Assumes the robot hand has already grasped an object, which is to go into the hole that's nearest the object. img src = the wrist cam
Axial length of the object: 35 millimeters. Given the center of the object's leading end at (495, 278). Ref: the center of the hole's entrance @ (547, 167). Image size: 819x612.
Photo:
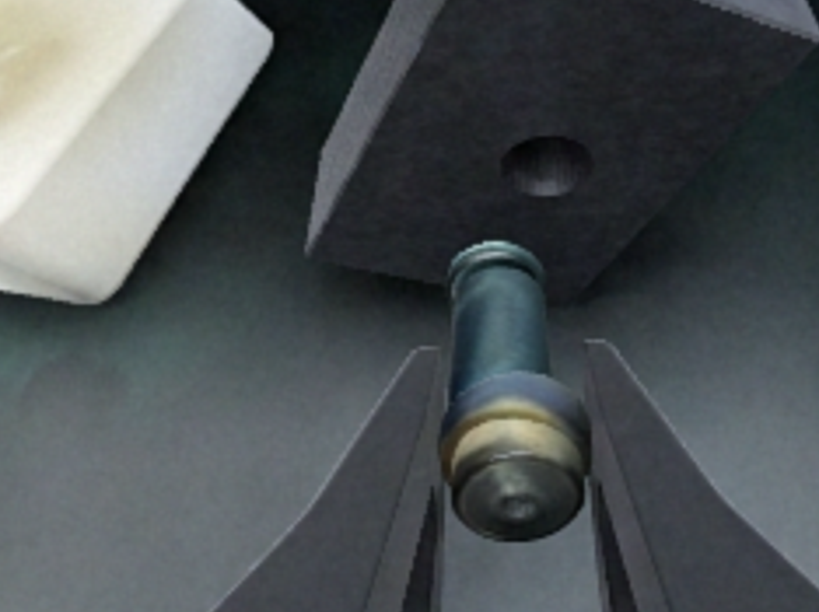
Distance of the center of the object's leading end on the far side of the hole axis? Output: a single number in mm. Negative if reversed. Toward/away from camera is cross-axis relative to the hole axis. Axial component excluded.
-3.3

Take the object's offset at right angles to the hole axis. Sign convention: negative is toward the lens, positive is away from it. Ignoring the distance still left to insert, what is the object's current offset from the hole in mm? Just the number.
-3.3

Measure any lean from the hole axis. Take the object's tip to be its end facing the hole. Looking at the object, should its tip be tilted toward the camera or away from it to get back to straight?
toward

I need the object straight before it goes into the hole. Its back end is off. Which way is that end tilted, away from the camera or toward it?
Toward the camera.

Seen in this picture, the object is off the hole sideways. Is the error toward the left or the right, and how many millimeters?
Toward the left, 9.2 mm

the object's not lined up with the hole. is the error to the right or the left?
to the left
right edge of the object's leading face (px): (544, 275)
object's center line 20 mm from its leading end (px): (498, 393)
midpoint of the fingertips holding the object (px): (513, 382)
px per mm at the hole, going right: 5.9
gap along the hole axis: 22.2 mm
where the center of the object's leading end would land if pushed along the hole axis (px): (491, 158)
